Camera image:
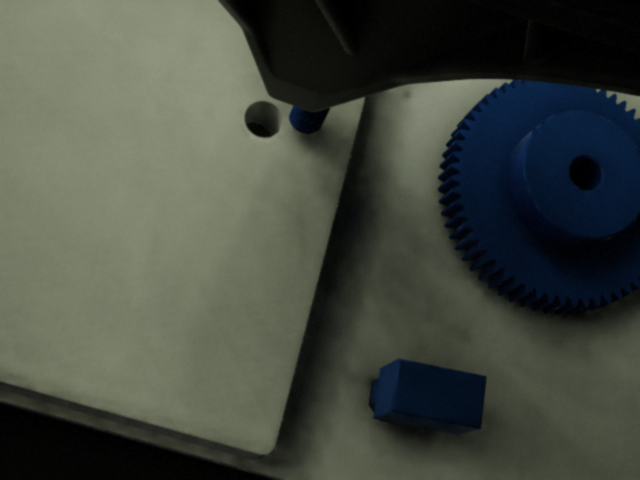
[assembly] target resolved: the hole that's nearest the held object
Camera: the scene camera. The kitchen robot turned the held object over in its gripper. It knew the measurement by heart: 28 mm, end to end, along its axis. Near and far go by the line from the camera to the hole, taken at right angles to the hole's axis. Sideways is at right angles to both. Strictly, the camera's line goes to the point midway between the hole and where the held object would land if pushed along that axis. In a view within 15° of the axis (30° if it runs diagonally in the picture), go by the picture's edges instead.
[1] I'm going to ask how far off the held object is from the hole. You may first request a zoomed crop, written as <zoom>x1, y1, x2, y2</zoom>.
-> <zoom>240, 50, 410, 220</zoom>
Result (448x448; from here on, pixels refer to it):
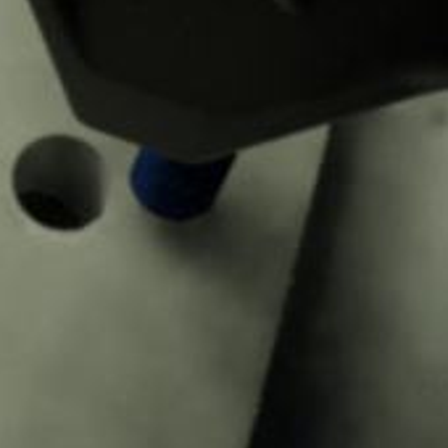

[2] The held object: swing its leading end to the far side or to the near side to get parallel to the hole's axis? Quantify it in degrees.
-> Far side, 7°

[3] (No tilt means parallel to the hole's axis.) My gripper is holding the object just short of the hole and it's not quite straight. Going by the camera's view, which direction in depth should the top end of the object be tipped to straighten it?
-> Toward the camera
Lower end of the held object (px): [173, 182]
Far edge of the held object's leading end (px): [191, 148]
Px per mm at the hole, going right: 11.2
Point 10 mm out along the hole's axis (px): [83, 139]
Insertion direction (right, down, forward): [-0.23, 0.26, 0.94]
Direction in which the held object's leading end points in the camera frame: [-0.24, 0.38, 0.90]
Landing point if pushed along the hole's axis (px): [167, 193]
